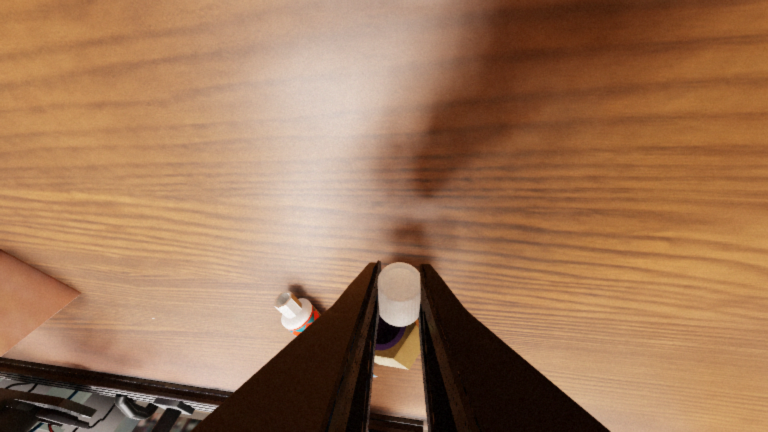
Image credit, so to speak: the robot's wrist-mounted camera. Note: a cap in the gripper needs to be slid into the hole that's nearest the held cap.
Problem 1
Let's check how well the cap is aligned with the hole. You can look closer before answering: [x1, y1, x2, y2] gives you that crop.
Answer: [340, 250, 480, 390]
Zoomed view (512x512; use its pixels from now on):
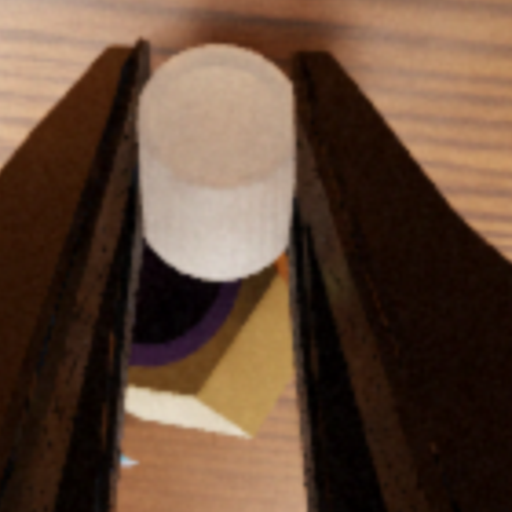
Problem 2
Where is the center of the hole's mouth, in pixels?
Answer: (152, 261)
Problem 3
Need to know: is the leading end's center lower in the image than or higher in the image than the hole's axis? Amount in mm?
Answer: higher, 1 mm
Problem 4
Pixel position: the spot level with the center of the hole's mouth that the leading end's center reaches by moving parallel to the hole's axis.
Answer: (248, 241)
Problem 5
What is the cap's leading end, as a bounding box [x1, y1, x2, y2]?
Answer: [134, 122, 300, 282]
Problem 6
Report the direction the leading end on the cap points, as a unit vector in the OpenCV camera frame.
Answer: [0.03, 0.72, 0.69]
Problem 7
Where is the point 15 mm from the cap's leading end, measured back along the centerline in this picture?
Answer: (219, 124)
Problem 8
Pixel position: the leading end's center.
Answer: (216, 197)
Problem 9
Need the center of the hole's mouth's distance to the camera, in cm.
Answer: 11.5 cm
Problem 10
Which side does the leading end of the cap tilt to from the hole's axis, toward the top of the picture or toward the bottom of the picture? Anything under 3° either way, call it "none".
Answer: down
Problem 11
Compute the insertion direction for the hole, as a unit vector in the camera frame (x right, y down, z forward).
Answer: [0.30, 0.63, 0.72]
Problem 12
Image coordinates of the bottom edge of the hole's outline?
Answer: (152, 345)
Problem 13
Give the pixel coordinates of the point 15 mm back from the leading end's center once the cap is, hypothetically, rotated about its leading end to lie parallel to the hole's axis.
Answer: (177, 141)
